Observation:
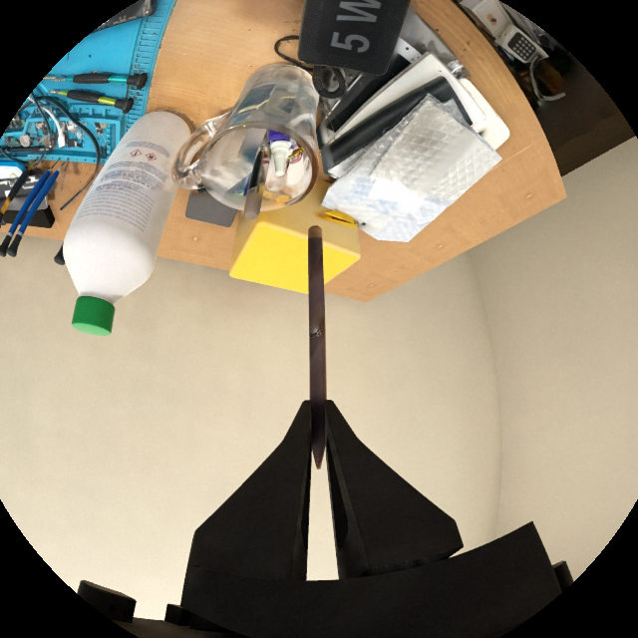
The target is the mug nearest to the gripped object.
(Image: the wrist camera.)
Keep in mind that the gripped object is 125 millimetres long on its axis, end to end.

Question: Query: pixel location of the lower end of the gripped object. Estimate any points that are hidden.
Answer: (315, 228)

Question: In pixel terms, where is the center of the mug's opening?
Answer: (257, 174)

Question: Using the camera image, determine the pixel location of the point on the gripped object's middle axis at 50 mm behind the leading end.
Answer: (316, 310)

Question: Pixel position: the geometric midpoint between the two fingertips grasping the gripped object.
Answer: (317, 409)

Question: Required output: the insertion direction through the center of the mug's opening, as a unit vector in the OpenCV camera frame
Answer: [-0.03, -0.94, 0.33]

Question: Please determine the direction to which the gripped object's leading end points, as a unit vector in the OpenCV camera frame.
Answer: [-0.02, -0.95, 0.31]

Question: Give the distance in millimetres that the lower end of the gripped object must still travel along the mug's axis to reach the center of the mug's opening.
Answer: 29.3 mm

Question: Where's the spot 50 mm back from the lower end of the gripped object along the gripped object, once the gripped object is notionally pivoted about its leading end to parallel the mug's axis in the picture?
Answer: (317, 309)

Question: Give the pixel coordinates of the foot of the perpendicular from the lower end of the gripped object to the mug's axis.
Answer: (250, 208)

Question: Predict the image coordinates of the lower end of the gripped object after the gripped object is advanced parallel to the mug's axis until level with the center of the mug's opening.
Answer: (314, 194)

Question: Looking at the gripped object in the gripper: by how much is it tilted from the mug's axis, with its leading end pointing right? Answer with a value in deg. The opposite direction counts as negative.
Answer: 0.3

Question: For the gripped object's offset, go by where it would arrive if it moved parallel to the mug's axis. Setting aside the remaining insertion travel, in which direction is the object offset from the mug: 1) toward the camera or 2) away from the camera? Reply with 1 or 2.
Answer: 2
